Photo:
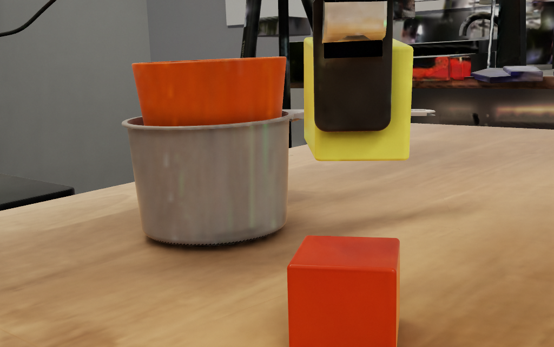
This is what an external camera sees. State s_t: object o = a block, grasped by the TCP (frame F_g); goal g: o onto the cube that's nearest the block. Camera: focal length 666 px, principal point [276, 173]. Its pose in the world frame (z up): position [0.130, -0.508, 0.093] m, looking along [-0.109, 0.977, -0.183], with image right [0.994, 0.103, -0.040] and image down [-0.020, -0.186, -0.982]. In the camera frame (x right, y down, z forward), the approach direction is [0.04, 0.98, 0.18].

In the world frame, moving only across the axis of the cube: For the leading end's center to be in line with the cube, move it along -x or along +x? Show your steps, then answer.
Move right ≈ -2.9 mm, along [1.00, 0.00, 0.00]
Move to the far side ≈ -7.9 mm, along [0.00, 1.00, 0.00]
x: -2.9 × 1.0 + -7.9 × 0.0 = -2.9 mm
Answer: -x

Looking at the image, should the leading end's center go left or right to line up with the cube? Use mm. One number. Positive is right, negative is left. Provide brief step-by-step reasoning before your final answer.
Leading end at [353, 150], cube at [346, 249]
Gap along the axis ≈ 30.8 mm
Pushed straight on, it lands at [355, 242]
Its miss has a component of 9.0 px right
Scale that way ≈ 3.11 px/mm
Offset = 9.0 / 3.11 = 2.9 mm
Answer: -2.9

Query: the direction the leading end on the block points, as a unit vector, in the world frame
[-0.04, 0.12, -0.99]

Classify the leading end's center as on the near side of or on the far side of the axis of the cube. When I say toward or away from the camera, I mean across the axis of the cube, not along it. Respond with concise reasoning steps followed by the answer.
Leading end at [353, 150], cube at [346, 249]
Gap along the axis ≈ 30.8 mm
Pushed straight on, it lands at [355, 242]
Its miss has a component of 7.1 px to the far side
Scale that way ≈ 0.91 px/mm
Offset = 7.1 / 0.91 = 7.8 mm
Answer: far side

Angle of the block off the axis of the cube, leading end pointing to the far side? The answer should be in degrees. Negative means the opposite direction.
+7

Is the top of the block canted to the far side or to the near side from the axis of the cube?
near side

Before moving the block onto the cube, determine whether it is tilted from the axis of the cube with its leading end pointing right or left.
left

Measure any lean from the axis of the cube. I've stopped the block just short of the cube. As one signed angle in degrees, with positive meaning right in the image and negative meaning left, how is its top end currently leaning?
2°

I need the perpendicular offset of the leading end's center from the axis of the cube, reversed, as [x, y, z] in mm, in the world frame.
[-2.9, -7.9, 0.0]

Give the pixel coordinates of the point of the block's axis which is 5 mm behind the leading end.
[353, 134]

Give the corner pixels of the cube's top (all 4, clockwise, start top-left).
[304, 234], [399, 236], [396, 268], [286, 264]

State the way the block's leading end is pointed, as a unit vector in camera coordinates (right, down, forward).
[0.01, 0.95, 0.30]

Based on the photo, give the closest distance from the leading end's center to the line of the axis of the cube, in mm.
8.4 mm
